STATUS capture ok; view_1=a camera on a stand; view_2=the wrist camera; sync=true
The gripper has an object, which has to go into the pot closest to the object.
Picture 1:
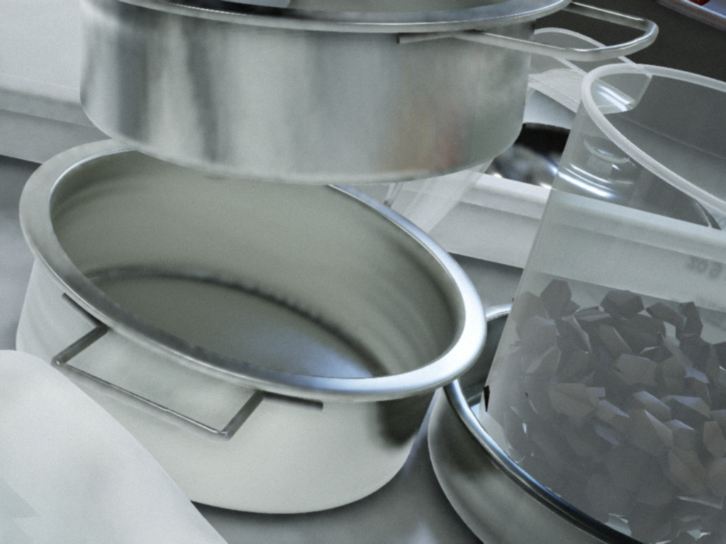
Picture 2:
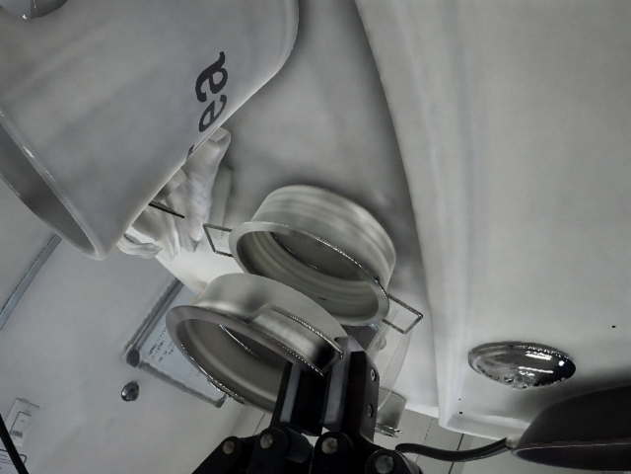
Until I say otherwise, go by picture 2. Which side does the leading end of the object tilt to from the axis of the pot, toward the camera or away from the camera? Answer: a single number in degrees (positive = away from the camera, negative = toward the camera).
15
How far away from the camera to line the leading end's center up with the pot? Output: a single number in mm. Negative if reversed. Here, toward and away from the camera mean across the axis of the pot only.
1
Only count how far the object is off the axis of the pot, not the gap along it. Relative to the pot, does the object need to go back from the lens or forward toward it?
Back from the lens, 1 mm.
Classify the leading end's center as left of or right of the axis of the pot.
left
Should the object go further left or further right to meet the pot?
right
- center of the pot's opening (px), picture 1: (262, 249)
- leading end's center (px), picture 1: (302, 113)
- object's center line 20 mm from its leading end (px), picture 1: (308, 11)
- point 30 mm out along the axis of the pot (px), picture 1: (306, 119)
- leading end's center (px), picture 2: (277, 331)
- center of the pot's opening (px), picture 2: (303, 283)
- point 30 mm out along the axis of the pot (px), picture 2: (279, 329)
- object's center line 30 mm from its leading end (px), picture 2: (250, 378)
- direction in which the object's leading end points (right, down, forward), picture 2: [0.37, -0.60, 0.71]
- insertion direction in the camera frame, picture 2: [0.41, -0.76, 0.51]
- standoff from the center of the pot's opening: 31 mm
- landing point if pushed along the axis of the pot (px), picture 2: (302, 282)
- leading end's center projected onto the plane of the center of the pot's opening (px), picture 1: (257, 249)
